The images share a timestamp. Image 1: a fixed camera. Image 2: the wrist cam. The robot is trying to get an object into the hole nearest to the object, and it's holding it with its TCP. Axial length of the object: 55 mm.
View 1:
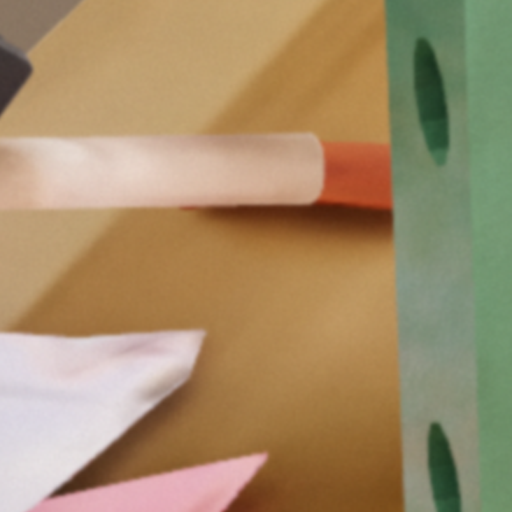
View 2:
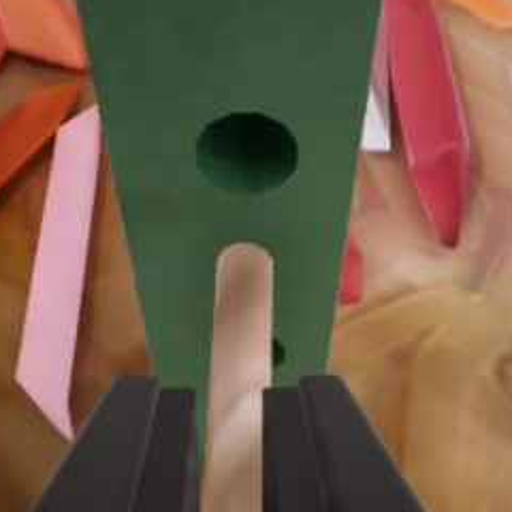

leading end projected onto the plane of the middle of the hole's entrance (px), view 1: (432, 150)
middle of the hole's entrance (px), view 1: (431, 101)
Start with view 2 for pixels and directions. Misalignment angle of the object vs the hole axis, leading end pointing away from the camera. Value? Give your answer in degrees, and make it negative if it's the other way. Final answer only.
8
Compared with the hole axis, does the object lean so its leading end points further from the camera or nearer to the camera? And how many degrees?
8° further
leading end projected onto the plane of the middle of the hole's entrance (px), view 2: (245, 189)
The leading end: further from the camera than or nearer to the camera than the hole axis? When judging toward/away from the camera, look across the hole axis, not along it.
further
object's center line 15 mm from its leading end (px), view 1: (168, 170)
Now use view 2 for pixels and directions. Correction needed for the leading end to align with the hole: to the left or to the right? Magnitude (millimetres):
0 mm
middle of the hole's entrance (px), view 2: (246, 155)
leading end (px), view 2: (245, 261)
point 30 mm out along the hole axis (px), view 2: (245, 362)
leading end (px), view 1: (317, 168)
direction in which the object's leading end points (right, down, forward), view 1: [0.96, -0.02, 0.27]
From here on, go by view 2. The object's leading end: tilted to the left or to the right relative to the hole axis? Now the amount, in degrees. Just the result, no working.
1° right
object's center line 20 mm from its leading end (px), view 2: (240, 386)
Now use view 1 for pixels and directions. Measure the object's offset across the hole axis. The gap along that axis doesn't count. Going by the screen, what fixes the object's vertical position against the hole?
Bring it higher
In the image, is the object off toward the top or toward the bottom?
Bottom
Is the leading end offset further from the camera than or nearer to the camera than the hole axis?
further
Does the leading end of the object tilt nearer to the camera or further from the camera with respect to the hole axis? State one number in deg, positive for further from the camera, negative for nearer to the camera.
3
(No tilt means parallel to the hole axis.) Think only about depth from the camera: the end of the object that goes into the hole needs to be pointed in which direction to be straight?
Toward the camera
